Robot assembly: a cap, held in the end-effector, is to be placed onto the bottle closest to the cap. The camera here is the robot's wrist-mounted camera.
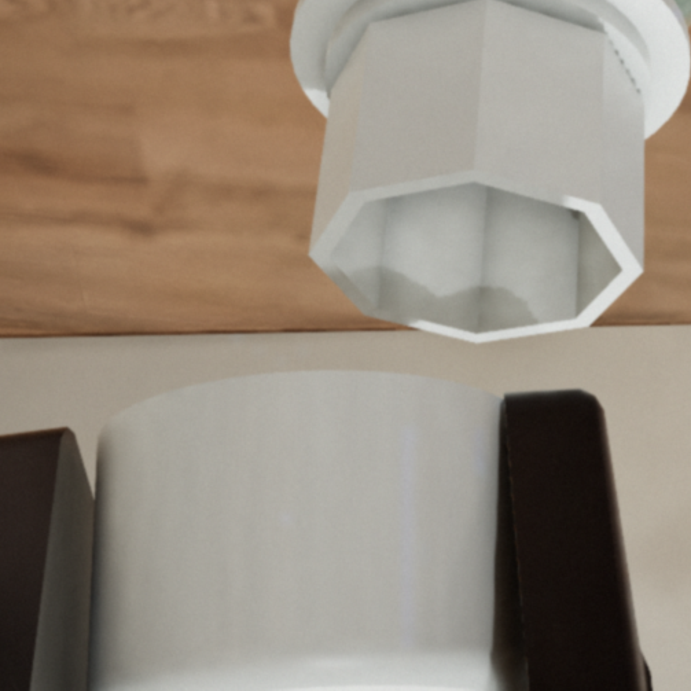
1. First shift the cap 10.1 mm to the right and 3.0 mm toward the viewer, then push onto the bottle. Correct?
Not yet. Swing the cap's tail end 8° to the left and 8° toward the viewer, pivoting on its leading end. Then make that move, and slide it straight on.
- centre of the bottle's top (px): [476, 264]
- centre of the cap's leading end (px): [315, 441]
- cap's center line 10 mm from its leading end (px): [317, 584]
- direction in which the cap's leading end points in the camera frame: [-0.06, -0.89, 0.45]
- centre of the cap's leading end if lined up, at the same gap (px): [461, 438]
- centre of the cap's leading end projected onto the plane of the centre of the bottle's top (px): [339, 270]
